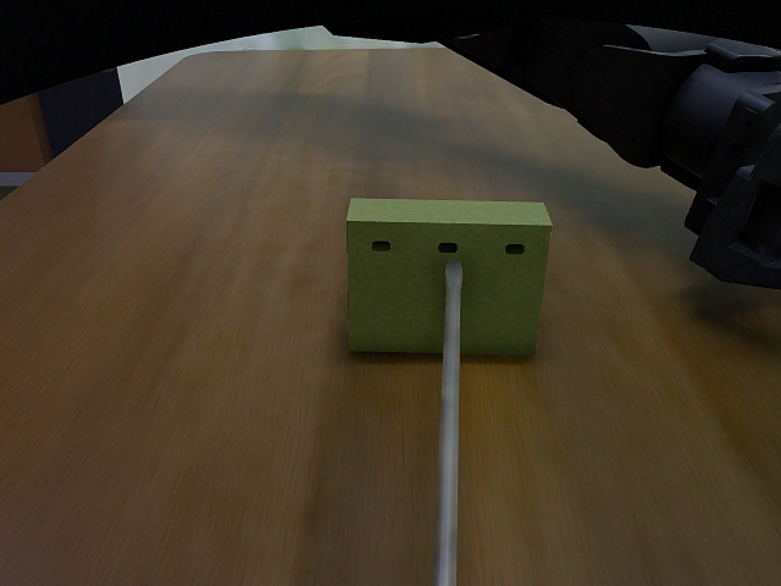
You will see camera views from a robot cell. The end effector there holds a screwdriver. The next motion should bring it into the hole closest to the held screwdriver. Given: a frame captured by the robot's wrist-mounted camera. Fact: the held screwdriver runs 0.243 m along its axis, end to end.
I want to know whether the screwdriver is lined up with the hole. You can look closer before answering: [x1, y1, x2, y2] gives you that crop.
[370, 210, 500, 340]
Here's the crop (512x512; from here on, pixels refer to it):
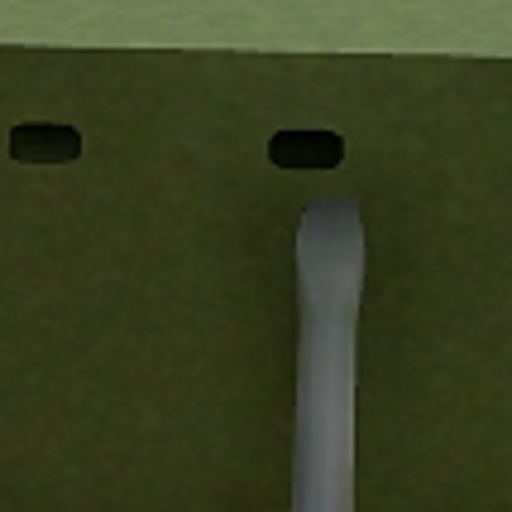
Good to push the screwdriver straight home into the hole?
No. Swing the screwdriver's tail end 3.7 degrees right, pivoting on its leading end. Shift the screwdriver 2 mm left and 3 mm closer to the camera. Then slide it straight in.
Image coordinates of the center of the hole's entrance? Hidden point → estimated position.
(306, 149)
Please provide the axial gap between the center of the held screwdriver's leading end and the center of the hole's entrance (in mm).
5 mm
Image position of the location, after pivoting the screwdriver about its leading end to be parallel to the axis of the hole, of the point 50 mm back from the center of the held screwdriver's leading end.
(362, 488)
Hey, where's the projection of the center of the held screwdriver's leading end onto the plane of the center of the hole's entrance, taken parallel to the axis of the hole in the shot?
(329, 178)
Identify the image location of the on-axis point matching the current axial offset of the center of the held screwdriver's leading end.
(308, 171)
